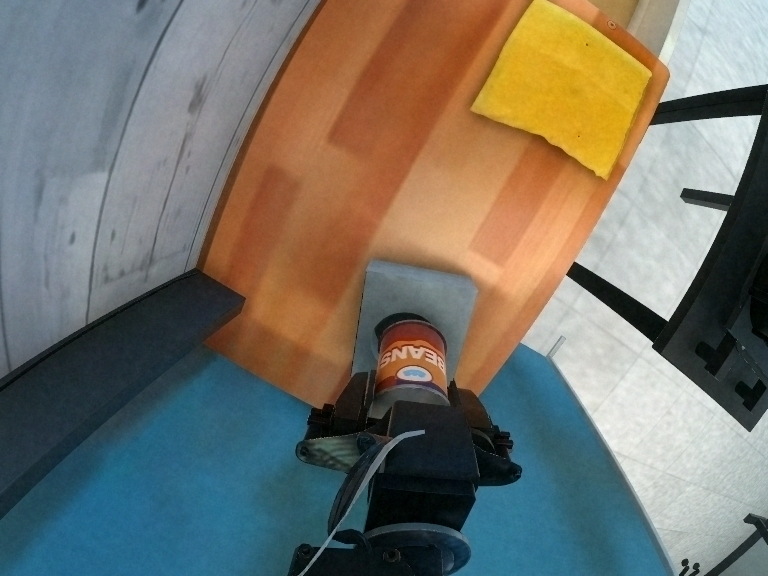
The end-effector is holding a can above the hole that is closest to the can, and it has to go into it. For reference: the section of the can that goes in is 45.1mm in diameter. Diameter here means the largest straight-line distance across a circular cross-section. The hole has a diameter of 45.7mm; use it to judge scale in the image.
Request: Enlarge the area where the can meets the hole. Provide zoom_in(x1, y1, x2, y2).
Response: zoom_in(340, 270, 510, 440)
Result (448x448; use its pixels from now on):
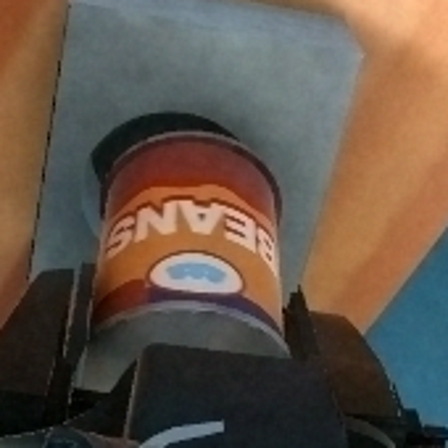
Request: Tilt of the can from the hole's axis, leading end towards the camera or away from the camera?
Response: towards
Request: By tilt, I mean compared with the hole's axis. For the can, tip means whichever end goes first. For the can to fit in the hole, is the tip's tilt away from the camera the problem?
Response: No
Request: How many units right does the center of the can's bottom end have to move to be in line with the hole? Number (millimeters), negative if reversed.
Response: -5
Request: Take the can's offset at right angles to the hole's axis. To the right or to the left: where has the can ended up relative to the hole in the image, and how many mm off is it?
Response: To the right, 5 mm
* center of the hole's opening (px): (170, 195)
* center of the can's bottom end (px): (190, 205)
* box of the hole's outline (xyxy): [80, 111, 260, 271]
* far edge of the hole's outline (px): (168, 271)
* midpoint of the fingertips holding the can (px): (184, 329)
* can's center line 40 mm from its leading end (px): (186, 322)
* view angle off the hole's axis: 27 deg
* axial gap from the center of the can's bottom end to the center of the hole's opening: 5 mm
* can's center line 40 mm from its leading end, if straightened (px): (189, 293)
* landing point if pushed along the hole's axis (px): (190, 196)
